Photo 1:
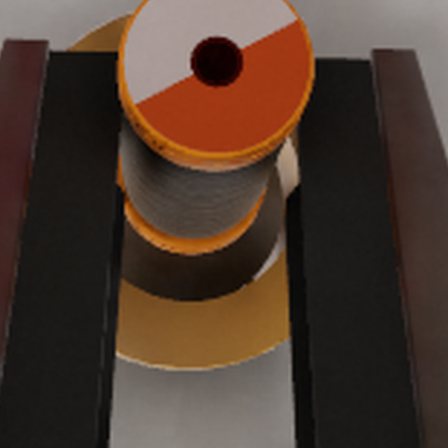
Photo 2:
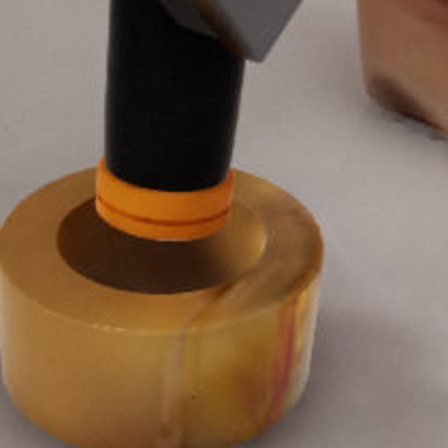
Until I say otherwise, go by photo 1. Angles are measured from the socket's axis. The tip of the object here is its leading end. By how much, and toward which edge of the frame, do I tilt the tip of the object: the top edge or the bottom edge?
5.3° toward the top edge
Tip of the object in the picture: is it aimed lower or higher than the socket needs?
lower
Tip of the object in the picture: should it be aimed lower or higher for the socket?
higher
